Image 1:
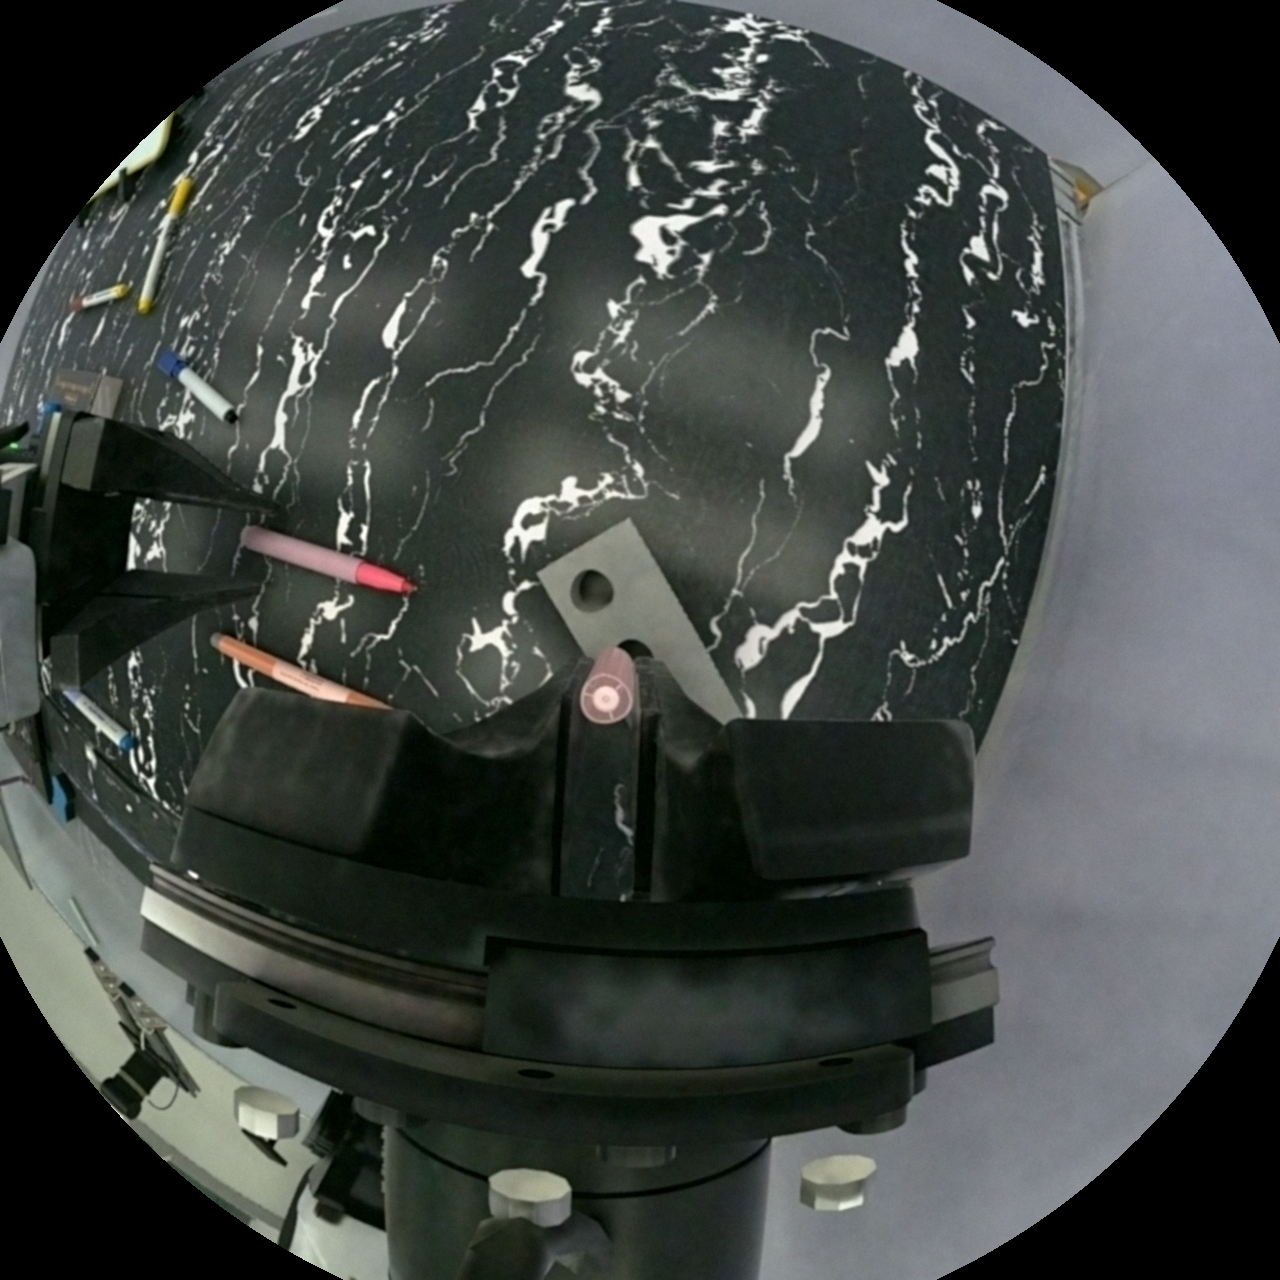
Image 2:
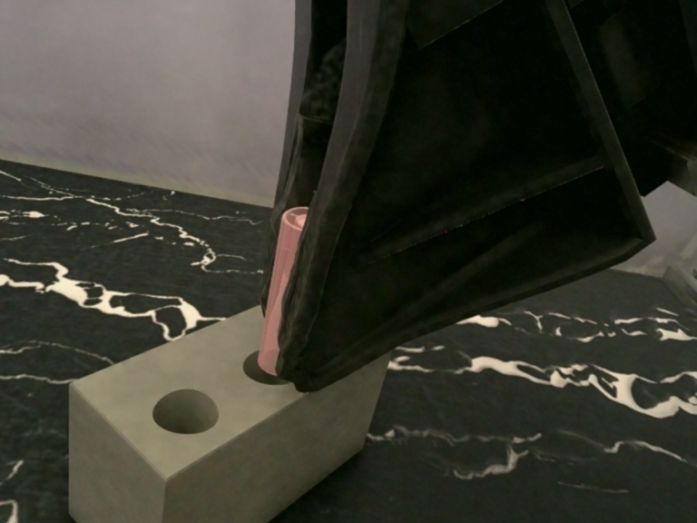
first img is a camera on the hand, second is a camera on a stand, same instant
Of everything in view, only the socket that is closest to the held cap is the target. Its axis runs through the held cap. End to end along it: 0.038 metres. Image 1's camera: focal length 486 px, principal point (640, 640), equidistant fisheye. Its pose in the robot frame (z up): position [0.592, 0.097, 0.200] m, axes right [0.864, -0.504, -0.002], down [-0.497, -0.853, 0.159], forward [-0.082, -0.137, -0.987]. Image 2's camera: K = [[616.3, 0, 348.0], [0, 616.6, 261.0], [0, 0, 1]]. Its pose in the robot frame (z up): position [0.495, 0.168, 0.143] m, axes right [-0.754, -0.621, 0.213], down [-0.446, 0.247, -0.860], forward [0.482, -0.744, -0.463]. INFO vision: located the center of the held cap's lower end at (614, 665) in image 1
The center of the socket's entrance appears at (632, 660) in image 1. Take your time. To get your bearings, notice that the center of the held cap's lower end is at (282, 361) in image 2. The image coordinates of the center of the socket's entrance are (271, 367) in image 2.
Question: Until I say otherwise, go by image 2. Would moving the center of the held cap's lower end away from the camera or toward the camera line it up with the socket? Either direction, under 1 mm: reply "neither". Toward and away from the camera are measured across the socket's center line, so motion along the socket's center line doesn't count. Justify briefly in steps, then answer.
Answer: Leading end at (282, 361), socket at (271, 367)
Gap along the axis ≈ 6.3 mm
Pushed straight in, it lands at (277, 381)
Its miss has a component of 13.3 px toward the camera
Scale that way ≈ 2.58 px/mm
Offset = 13.3 / 2.58 = 5.2 mm
=> Away
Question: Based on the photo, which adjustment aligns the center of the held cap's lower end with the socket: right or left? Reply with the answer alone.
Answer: Left
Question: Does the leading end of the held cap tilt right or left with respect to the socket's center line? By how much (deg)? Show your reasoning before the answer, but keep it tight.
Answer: Leading end at (282, 361)
10 mm back along its center line: (289, 328)
If it were straight, that would be at (289, 328)
The difference has a component of 0.0 px right
At about 4.28 px/mm, that's 0.0 / 4.28 = 0.0 mm
Its back end leans asin(0.0 / 10) = 0° that way
=> 0 degrees
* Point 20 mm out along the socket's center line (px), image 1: (631, 674)
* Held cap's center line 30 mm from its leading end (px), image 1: (608, 690)
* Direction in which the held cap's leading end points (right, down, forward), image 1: [0.00, -0.16, 0.99]
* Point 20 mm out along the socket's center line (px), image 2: (284, 301)
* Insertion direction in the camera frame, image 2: [-0.21, 0.86, 0.46]
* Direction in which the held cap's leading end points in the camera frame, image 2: [-0.21, 0.86, 0.46]
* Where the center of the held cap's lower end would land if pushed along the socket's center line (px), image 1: (615, 661)
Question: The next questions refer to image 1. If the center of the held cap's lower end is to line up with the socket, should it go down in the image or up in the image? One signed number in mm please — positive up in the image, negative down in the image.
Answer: 0.3
